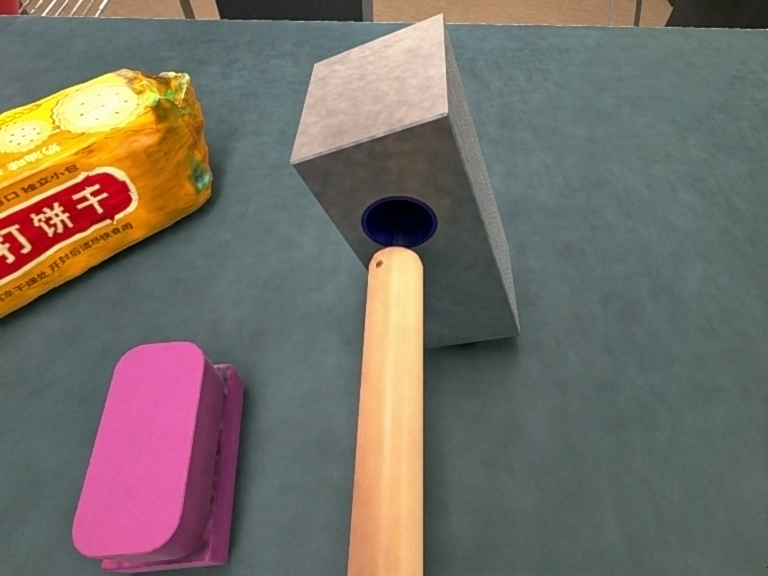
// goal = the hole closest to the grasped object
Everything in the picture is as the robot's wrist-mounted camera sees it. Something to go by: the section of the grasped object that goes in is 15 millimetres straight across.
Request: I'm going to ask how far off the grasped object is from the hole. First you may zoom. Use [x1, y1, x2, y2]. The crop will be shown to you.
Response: [240, 160, 530, 450]
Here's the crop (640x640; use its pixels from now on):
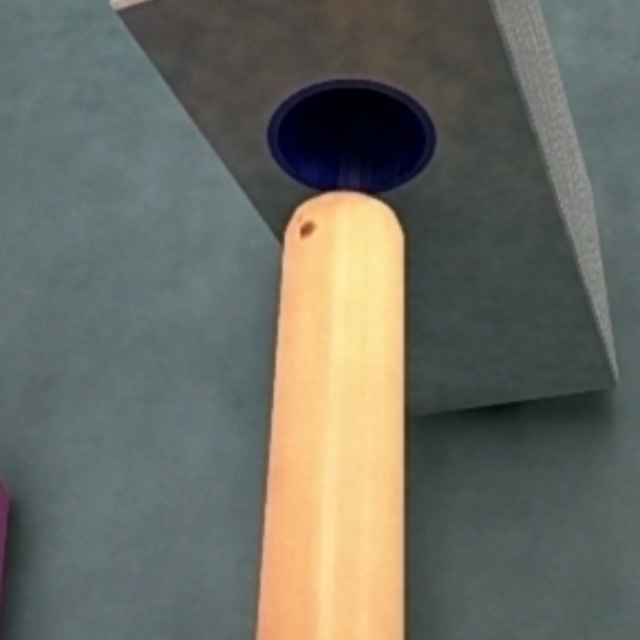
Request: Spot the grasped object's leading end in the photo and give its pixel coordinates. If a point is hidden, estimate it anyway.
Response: (345, 206)
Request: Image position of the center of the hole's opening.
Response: (351, 141)
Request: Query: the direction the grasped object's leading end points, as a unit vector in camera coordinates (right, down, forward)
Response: [0.04, -0.87, 0.49]
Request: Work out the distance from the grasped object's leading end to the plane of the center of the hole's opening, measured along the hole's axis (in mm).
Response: 6.4 mm
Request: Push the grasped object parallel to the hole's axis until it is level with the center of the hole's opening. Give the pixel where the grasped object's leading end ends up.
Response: (347, 168)
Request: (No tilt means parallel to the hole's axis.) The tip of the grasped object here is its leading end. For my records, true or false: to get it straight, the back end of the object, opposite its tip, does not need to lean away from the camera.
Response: True
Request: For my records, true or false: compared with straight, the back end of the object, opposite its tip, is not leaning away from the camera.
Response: False
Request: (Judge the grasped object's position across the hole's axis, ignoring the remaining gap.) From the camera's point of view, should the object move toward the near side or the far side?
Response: Toward the near side.
